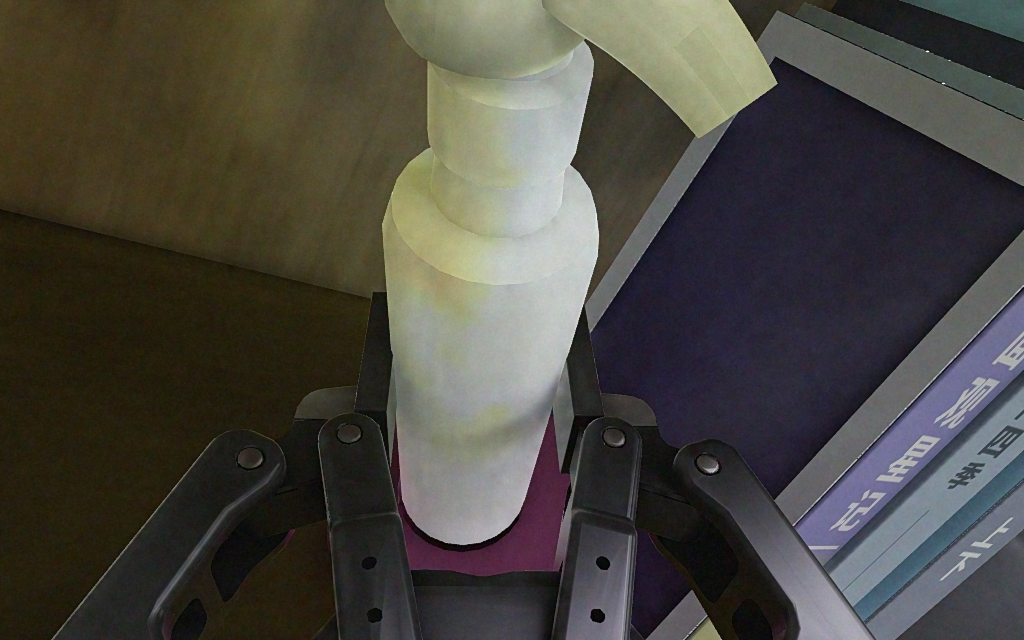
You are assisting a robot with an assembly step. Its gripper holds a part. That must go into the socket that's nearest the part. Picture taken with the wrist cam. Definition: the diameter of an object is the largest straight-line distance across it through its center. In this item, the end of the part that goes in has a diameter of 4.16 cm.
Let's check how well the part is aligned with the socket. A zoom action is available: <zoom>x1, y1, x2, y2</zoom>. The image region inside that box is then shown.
<zoom>260, 200, 700, 640</zoom>
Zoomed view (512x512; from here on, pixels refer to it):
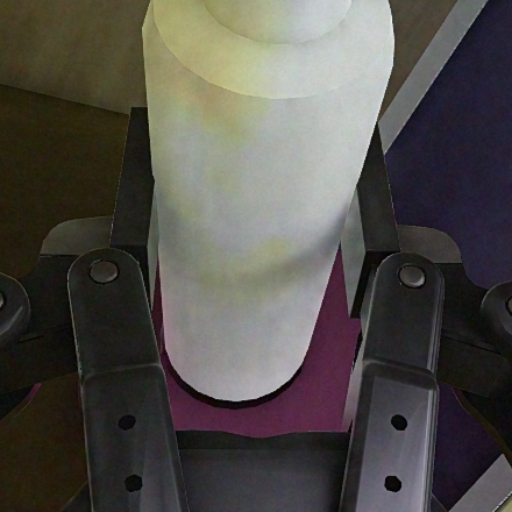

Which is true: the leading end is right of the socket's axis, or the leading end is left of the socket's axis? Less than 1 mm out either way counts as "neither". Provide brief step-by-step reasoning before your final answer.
Leading end at [237, 329], socket at [236, 334]
Gap along the axis ≈ 1.7 mm
Pushed straight in, it lands at [237, 332]
Its miss has a component of 0.9 px right
Scale that way ≈ 3.49 px/mm
Offset = 0.9 / 3.49 = 0.3 mm
=> neither

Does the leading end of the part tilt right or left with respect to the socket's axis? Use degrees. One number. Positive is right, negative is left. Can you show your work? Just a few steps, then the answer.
Leading end at [237, 329]
50 mm back along its center line: [248, 247]
If it were straight, that would be at [251, 250]
The difference has a component of 3.7 px left
At about 4.24 px/mm, that's 3.7 / 4.24 = 0.9 mm
Its back end leans asin(0.9 / 50) = 1° that way, so its leading end points right
=> 1

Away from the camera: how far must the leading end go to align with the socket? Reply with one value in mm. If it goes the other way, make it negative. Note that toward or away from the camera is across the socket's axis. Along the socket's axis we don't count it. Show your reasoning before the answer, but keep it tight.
Leading end at [237, 329], socket at [236, 334]
Gap along the axis ≈ 1.7 mm
Pushed straight in, it lands at [237, 332]
Its miss has a component of 2.7 px farther from the camera
Scale that way ≈ 3.34 px/mm
Offset = 2.7 / 3.34 = 0.8 mm
=> -0.8

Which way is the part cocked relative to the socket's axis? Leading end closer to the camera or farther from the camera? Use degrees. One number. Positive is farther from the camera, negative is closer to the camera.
-1

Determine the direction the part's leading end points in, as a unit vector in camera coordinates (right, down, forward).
[-0.10, 0.58, 0.81]

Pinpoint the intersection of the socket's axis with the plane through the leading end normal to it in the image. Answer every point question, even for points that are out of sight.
[236, 332]

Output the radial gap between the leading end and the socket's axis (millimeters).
0.8
